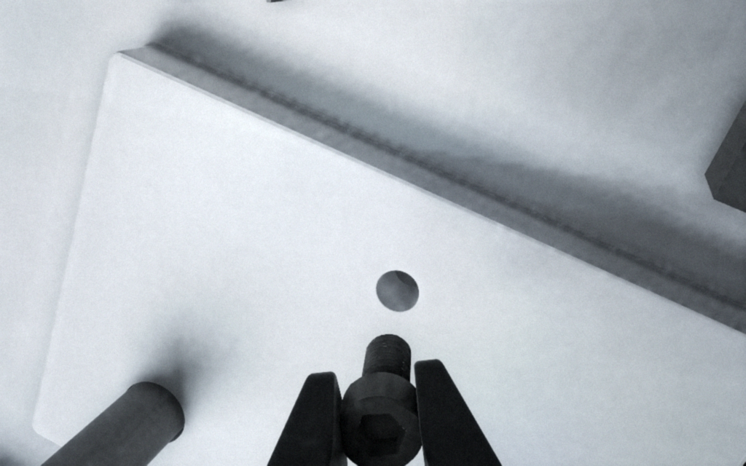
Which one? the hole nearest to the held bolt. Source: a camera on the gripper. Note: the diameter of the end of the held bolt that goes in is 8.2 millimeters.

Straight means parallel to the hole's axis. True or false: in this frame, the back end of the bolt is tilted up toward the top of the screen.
True
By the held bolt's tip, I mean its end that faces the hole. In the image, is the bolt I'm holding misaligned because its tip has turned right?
No
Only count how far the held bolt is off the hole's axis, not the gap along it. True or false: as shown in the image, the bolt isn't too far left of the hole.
True
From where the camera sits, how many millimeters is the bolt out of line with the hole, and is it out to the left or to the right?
4.4 mm, to the right
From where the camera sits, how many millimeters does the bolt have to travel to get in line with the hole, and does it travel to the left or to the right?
4.4 mm, to the left
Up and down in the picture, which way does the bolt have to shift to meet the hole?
Up
